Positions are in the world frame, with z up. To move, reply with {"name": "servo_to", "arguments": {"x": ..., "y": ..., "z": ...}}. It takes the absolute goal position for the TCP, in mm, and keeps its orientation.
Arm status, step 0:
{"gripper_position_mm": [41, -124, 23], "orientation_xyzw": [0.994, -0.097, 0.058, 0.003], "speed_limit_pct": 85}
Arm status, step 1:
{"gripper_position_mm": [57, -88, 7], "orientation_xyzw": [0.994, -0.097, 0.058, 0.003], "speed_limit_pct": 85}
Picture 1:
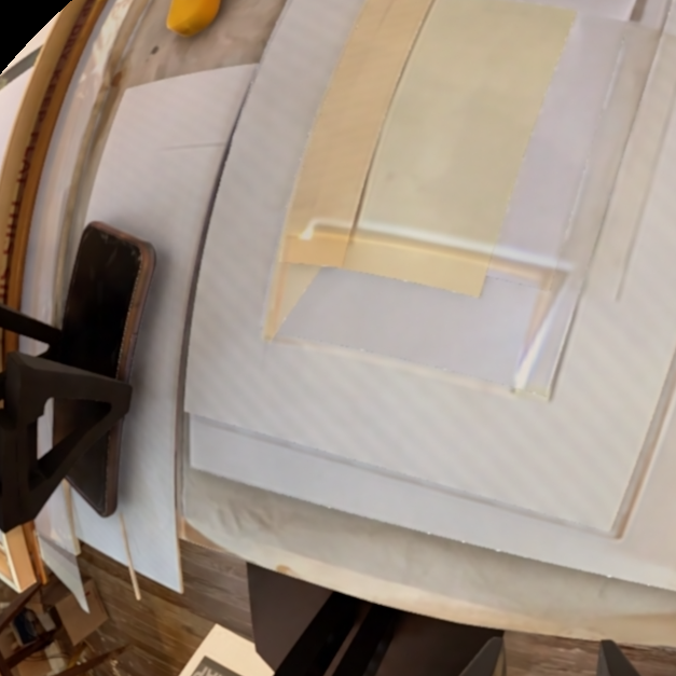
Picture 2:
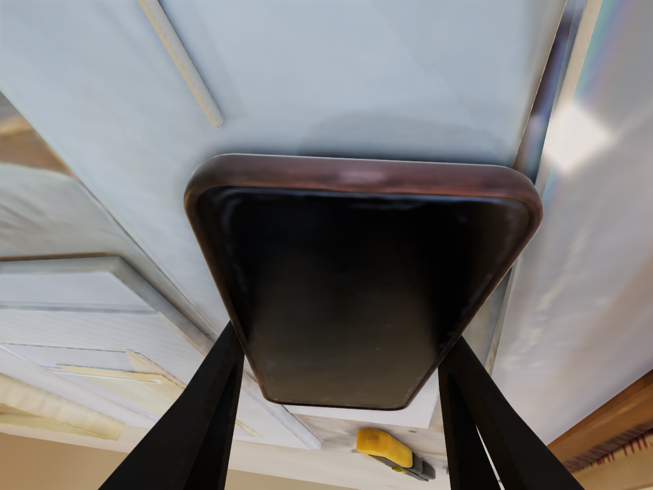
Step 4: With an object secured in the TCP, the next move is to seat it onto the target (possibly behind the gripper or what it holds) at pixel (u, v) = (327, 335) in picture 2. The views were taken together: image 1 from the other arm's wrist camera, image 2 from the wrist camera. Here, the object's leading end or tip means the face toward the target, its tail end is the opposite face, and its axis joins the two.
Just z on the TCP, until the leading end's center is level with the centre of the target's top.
{"name": "servo_to", "arguments": {"x": 57, "y": -88, "z": 2}}

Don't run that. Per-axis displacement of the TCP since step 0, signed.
[16, 36, -16]
